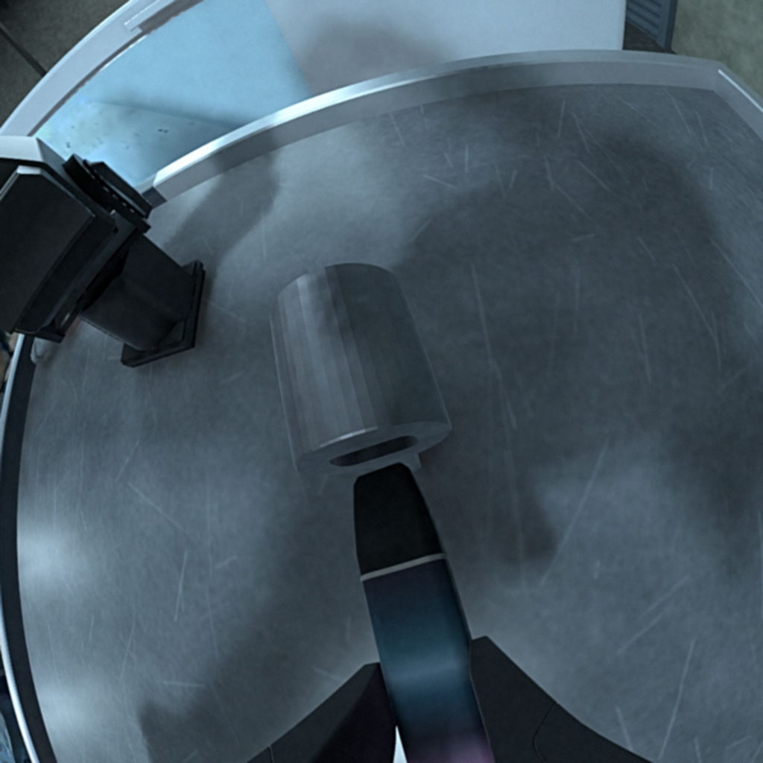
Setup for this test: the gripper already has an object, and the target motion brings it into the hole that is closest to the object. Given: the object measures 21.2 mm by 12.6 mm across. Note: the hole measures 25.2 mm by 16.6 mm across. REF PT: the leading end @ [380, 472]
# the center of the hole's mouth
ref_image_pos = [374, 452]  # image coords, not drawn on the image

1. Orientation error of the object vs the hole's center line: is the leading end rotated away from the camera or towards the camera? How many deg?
14.3° away
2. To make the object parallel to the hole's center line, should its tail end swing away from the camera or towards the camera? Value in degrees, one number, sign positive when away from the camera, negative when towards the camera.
+14.3
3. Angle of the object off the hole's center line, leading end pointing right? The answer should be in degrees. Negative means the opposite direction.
+1.1
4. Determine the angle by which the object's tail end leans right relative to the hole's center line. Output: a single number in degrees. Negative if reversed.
-1.1
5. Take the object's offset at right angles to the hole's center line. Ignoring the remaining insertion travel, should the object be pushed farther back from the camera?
Yes.
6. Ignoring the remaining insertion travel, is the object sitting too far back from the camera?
No.
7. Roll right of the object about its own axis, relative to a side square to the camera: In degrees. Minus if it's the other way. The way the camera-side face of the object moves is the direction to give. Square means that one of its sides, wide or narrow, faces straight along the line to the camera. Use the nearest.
-14.3
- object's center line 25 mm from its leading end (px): [402, 561]
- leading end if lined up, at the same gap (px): [380, 474]
